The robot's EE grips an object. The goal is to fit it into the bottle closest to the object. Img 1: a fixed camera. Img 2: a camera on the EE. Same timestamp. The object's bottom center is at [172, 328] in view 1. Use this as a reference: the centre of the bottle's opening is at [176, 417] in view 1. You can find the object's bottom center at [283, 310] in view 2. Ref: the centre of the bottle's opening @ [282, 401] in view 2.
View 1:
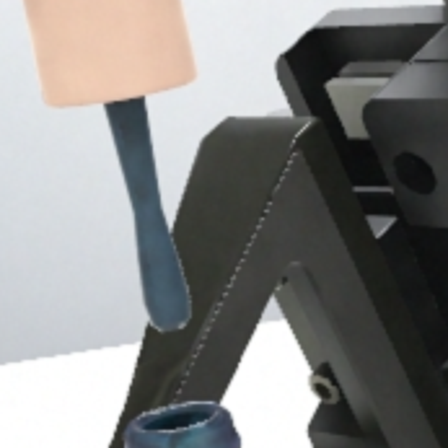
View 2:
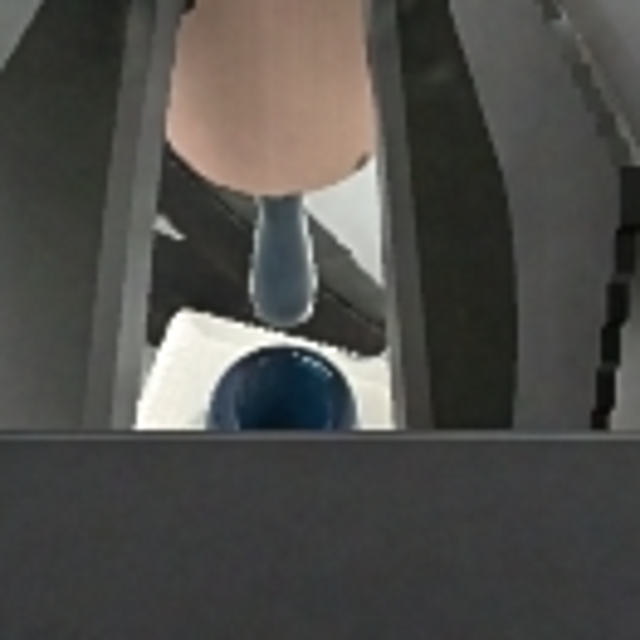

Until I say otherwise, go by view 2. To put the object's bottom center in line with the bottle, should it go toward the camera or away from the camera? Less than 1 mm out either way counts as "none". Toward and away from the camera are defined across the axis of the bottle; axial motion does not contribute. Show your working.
View 2: bottom at [283, 310], bottle at [282, 401]
View 1: bottom at [172, 328], bottle at [176, 417]
Let g be the gap along the axis, d the offset away from view 2's camera, and s the offset to the right in view 2
s ≈ 0.2 mm
In view 2 it looks 6.5 mm out along the axis: 0.51 g + 0.86 d = 6.5
In view 1 it looks 9.1 mm out along the axis: 0.96 g - 0.15 d - 0.23 s = 9.1
Solving: g = 9.8 mm, d = 1.7 mm
Answer: toward
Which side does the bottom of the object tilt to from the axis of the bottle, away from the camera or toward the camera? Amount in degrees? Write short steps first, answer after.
Bottom at [283, 310]
30 mm back along its center line: [277, 50]
If it were straight, that would be at [278, 41]
The difference has a component of 9.3 px toward the camera
At about 11.85 px/mm, that's 9.3 / 11.85 = 0.8 mm
Its back end leans asin(0.8 / 30) = 2° that way, so its bottom points away from the camera
Answer: away, 2°
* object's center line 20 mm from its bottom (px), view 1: [132, 139]
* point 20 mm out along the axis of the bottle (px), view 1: [140, 234]
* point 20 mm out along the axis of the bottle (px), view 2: [280, 249]
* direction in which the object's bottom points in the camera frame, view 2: [0.01, 0.71, 0.70]
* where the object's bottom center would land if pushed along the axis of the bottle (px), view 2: [284, 382]
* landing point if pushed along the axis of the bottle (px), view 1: [189, 418]
